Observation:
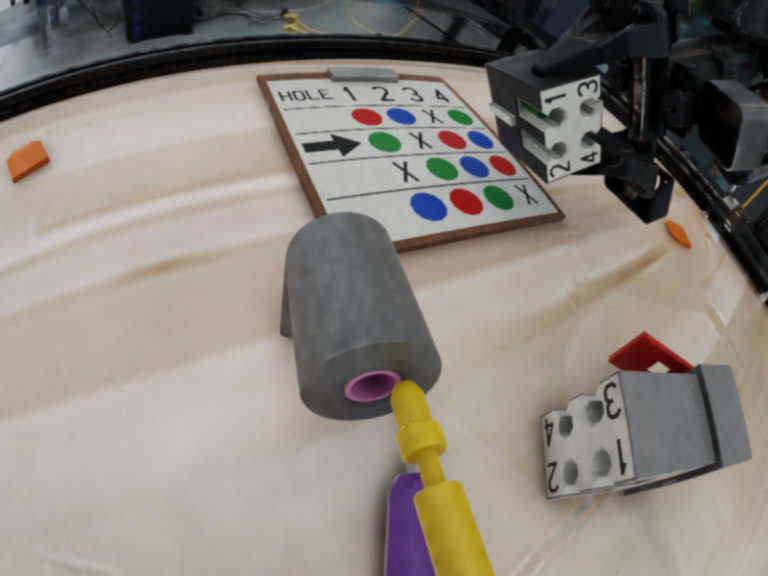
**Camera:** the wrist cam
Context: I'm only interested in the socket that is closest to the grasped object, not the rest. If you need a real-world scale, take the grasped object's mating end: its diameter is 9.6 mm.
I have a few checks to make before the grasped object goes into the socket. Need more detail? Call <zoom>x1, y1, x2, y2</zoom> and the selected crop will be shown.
<zoom>240, 320, 460, 540</zoom>
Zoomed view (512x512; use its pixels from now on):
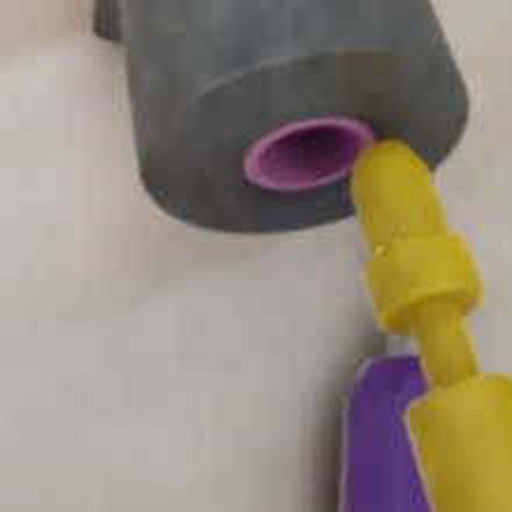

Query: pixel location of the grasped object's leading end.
(381, 155)

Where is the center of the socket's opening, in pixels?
(309, 156)

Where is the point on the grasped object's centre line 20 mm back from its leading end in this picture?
(440, 339)

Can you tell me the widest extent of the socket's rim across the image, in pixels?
108

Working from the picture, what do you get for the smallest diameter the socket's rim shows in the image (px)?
53

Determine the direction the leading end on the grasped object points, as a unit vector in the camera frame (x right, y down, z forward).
[-0.22, -0.63, 0.75]

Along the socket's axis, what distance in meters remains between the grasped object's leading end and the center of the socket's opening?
0.003 m

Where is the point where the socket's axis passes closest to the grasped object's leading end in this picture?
(315, 178)

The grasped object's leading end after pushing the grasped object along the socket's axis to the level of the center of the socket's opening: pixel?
(373, 132)

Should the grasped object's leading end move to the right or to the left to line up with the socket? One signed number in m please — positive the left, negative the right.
+0.007

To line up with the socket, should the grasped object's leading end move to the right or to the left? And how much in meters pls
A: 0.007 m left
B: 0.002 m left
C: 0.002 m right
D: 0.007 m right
A

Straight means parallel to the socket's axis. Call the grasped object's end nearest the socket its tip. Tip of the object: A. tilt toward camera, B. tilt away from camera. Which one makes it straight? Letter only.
A

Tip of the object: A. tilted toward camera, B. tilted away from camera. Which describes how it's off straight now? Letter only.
B

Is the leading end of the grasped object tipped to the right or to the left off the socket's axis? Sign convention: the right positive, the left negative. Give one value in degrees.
0

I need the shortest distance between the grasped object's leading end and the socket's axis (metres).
0.007
